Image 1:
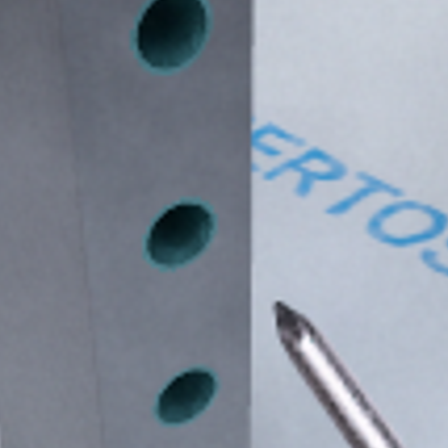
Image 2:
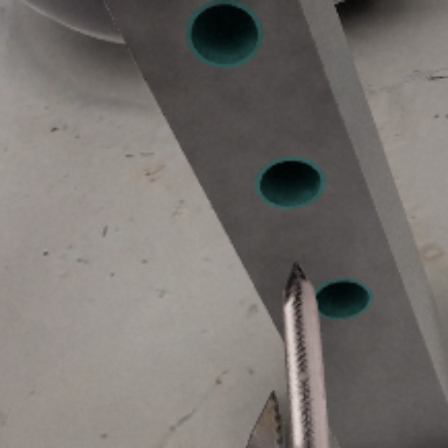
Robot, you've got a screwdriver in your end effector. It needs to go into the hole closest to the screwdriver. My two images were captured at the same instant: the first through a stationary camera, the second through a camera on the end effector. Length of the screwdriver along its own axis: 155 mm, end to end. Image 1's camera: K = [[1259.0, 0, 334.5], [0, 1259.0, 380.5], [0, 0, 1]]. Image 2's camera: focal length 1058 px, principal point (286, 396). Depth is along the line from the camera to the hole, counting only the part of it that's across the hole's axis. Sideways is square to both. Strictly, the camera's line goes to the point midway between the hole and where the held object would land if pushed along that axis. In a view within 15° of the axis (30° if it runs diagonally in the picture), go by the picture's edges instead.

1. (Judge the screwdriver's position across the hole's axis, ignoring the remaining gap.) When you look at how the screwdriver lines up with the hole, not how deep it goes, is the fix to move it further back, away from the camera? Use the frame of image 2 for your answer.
Yes
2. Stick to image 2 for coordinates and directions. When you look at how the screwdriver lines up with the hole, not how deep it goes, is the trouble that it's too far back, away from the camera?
No
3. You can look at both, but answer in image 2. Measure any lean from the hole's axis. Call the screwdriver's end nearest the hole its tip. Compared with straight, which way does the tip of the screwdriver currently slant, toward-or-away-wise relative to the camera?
Toward the camera
